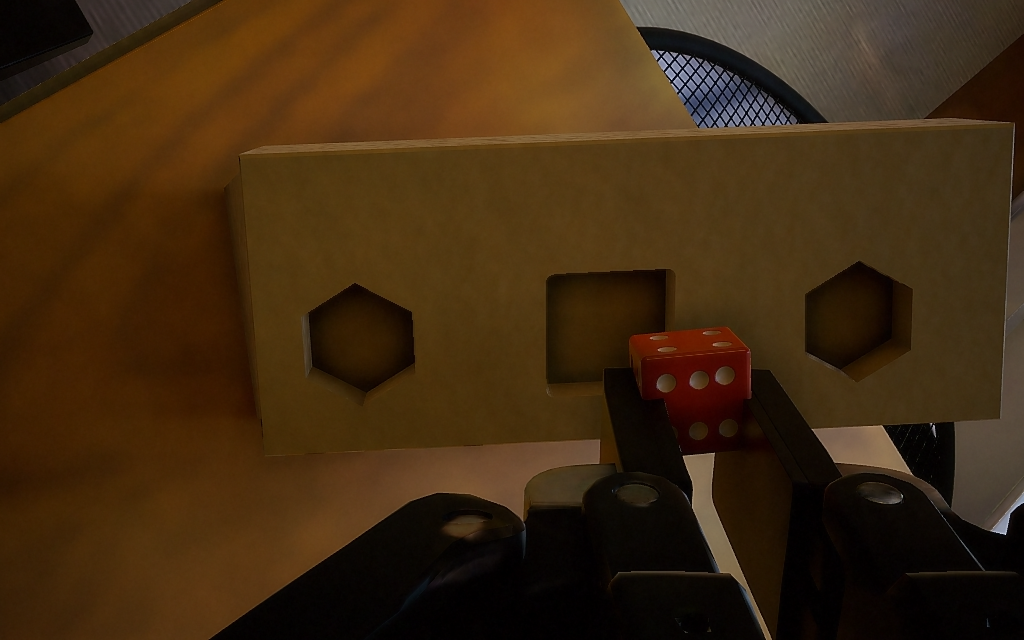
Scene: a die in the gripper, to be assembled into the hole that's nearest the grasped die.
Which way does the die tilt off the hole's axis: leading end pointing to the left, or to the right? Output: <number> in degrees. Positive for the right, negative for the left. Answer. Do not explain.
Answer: 0

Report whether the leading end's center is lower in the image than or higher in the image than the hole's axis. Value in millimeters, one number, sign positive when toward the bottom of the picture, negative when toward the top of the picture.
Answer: +3.0

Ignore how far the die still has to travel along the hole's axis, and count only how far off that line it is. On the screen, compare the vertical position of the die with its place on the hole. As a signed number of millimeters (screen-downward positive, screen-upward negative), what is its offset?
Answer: +3.0 mm

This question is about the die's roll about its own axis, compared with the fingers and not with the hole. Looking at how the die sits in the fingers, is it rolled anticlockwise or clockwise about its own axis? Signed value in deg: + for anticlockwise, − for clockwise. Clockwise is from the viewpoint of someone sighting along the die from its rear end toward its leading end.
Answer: +5

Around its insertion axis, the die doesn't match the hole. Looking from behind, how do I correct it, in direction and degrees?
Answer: Clockwise by 3°

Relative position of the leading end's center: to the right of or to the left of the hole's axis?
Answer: right

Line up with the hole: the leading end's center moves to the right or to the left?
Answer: left

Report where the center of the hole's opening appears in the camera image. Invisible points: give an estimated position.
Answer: (610,333)

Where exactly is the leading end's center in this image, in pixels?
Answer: (679,377)

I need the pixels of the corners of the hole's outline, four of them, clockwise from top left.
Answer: (543,274), (675,268), (676,391), (547,397)

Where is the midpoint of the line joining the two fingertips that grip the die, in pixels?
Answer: (679,430)

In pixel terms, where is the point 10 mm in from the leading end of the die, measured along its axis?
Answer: (694,395)

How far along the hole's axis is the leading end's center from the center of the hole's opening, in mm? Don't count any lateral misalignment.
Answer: Can't tell exactly from nearly end-on: roughly 4 to 24 mm. A look from the side would help.

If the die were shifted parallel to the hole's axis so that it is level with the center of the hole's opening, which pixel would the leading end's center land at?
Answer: (660,351)
